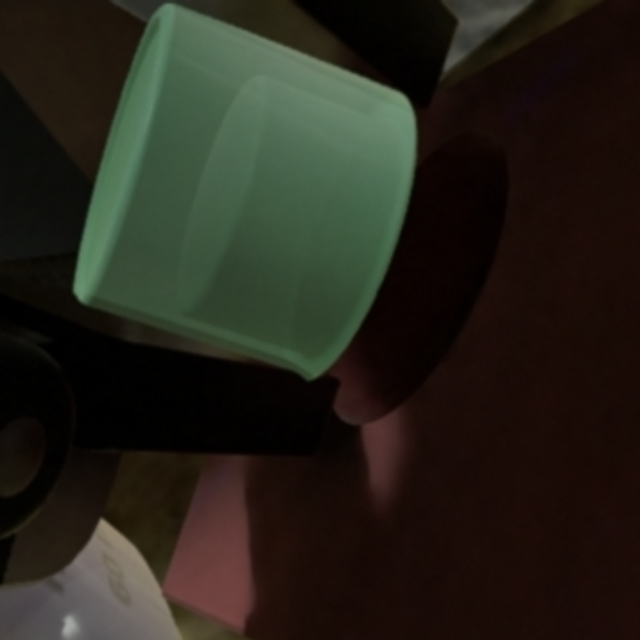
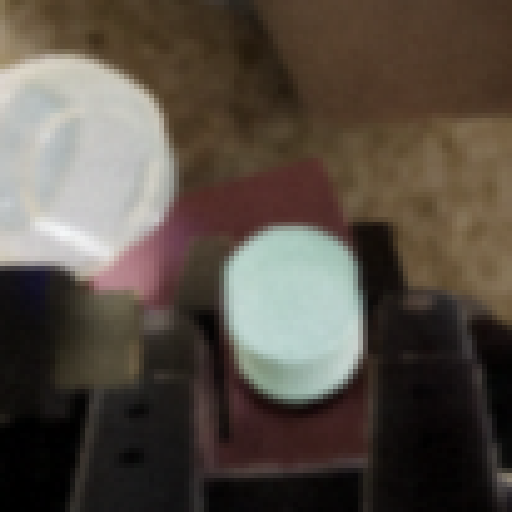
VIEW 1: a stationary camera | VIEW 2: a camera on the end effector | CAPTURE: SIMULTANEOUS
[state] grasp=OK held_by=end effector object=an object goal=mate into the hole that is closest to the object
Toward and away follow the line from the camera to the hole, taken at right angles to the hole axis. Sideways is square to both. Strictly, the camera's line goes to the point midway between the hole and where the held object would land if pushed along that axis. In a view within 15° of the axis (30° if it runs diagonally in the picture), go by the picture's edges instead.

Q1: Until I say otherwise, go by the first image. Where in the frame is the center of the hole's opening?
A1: [407, 280]
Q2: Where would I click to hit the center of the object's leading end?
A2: [347, 243]
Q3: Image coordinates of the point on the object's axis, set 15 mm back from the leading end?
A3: [179, 184]
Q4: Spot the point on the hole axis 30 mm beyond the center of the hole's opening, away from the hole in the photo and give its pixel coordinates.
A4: [86, 130]
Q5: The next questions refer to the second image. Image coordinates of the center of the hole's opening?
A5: [292, 346]
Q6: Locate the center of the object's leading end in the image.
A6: [297, 336]
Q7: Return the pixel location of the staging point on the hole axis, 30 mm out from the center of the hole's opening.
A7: [298, 288]
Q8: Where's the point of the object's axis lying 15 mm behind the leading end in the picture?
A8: [292, 303]
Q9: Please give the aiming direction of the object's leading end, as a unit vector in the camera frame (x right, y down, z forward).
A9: [0.10, 0.60, 0.79]
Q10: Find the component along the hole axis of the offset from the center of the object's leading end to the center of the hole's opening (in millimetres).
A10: 6.6
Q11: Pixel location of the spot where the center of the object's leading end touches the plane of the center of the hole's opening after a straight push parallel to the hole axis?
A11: [296, 347]
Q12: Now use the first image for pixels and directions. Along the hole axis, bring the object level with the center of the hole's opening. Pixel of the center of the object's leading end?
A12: [412, 274]
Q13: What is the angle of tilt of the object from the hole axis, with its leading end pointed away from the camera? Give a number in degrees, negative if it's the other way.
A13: -3
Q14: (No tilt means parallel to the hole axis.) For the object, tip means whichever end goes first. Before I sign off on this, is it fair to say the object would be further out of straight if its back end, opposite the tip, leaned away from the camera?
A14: Yes
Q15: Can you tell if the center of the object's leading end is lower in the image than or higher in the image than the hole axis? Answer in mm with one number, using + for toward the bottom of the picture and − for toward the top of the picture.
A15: -0.6
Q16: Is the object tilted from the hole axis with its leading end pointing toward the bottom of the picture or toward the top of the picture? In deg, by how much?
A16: 5 degrees up
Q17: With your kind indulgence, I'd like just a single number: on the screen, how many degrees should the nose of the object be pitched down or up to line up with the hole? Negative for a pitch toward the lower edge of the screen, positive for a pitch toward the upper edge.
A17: -5°
